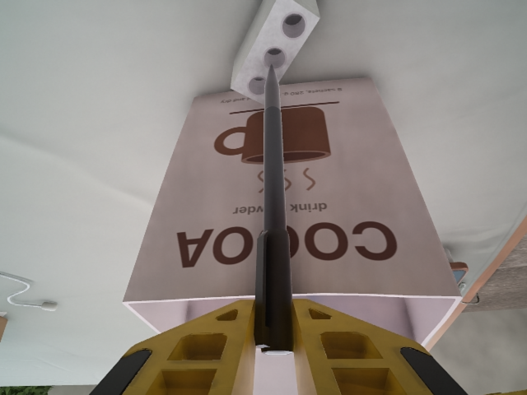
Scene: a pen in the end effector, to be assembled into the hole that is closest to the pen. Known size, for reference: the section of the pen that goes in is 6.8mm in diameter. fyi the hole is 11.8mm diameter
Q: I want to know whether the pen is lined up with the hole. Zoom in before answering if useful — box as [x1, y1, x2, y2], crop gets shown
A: [230, 20, 330, 120]
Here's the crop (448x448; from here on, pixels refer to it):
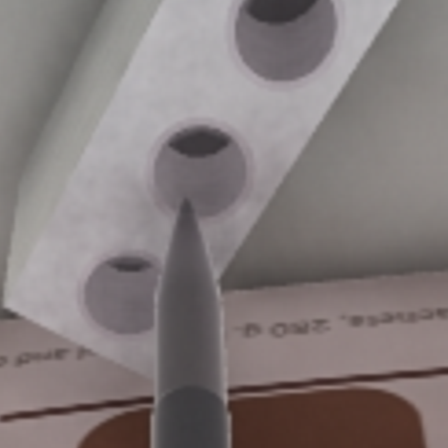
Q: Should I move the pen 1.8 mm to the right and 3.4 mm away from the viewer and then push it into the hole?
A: No. That move goes the wrong way. Swing the pen's rear end 5 deg toward the viewer, pivoting on its leading end. Move the pen 1.8 mm to the right and 3.4 mm toward the viewer. Then slide it straight in.
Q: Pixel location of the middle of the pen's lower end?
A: (186, 199)
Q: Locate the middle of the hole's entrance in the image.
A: (200, 173)
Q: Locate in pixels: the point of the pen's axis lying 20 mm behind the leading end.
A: (187, 296)
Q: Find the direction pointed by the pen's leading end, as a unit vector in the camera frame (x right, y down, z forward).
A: [0.01, -0.83, 0.56]
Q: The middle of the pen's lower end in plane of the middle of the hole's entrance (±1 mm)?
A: Yes
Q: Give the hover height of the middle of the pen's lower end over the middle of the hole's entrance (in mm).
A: 0.0 mm
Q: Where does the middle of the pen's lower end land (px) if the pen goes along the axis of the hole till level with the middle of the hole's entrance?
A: (186, 199)
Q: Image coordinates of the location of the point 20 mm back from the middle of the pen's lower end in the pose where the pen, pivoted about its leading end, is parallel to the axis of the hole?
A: (186, 284)
